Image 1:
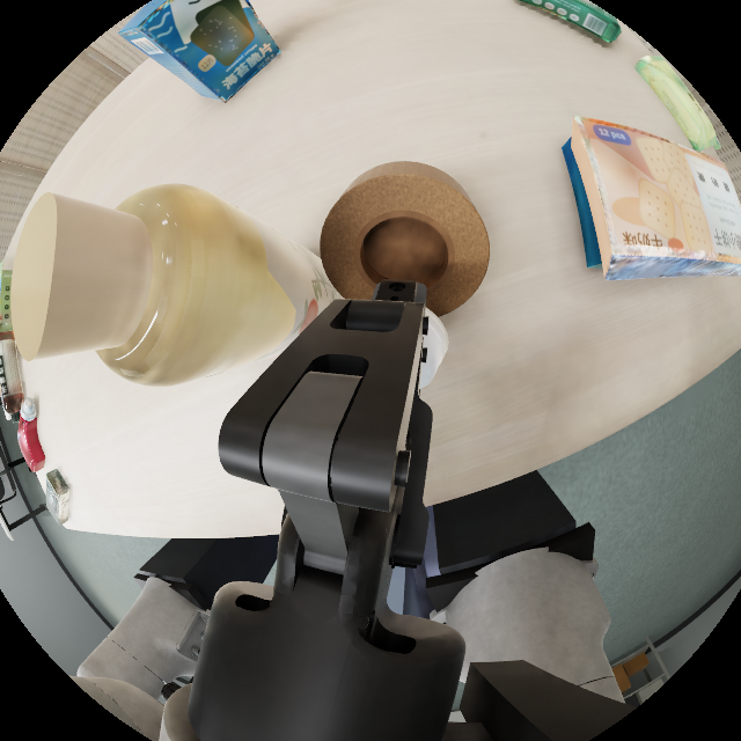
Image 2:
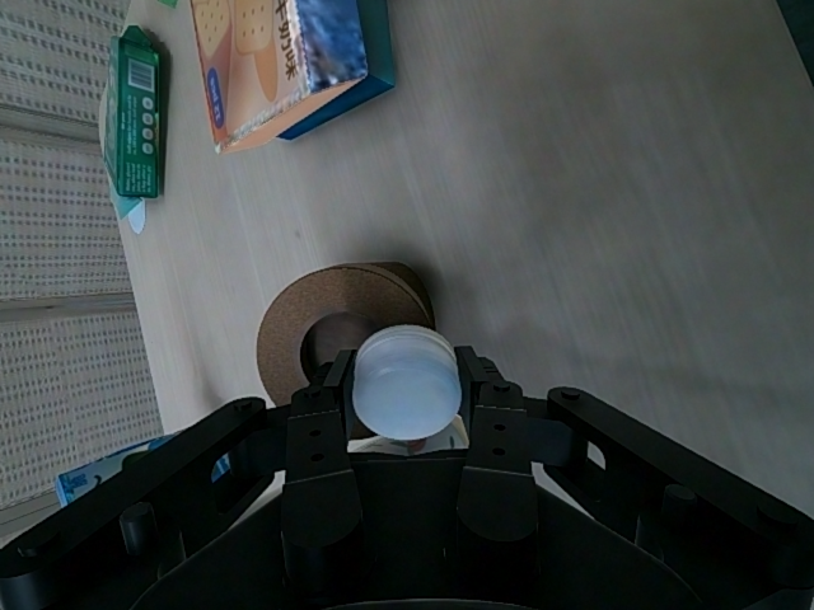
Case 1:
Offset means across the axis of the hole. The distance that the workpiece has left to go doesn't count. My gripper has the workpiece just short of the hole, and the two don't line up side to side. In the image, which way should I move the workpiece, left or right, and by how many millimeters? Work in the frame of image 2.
Left, 26.2 mm
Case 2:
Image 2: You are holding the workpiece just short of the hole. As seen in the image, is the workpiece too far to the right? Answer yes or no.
Yes
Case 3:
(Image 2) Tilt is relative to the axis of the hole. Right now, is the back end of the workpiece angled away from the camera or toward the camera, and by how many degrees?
Away from the camera, 19 degrees
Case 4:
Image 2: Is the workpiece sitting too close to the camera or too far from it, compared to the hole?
Too close
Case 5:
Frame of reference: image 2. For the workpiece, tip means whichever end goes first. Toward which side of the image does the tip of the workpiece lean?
Left
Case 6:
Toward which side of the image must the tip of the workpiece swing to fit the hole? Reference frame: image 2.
Right
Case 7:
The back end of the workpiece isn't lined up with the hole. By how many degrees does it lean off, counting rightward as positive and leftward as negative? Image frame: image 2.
+6°
